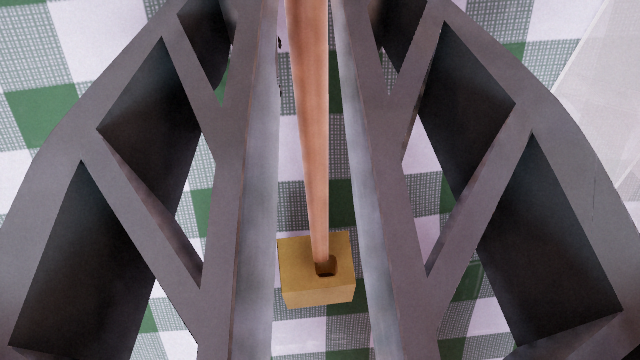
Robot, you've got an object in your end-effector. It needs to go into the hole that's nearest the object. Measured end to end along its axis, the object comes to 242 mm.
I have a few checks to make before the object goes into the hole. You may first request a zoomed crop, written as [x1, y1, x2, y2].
[270, 200, 370, 300]
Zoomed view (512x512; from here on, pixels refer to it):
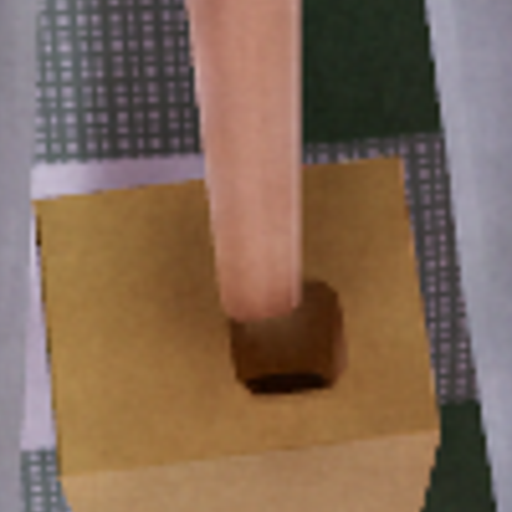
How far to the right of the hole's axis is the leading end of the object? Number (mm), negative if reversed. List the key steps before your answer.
Leading end at (258, 283), hole at (287, 336)
Gap along the axis ≈ 2.9 mm
Pushed straight in, it lands at (258, 292)
Its miss has a component of 28.6 px left
Scale that way ≈ 13.07 px/mm
Offset = 28.6 / 13.07 = 2.2 mm
Answer: -2.2
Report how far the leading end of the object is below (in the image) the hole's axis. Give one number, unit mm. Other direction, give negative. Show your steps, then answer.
Leading end at (258, 283), hole at (287, 336)
Gap along the axis ≈ 2.9 mm
Pushed straight in, it lands at (258, 292)
Its miss has a component of 44.3 px toward the top of the picture
Scale that way ≈ 12.83 px/mm
Offset = 44.3 / 12.83 = 3.5 mm
Answer: -3.5
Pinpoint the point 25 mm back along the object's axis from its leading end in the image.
(253, 191)
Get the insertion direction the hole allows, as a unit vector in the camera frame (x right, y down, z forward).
[0.01, 0.37, 0.93]
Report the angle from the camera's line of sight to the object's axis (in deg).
14
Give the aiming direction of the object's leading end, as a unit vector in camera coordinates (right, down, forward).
[0.02, 0.37, 0.93]
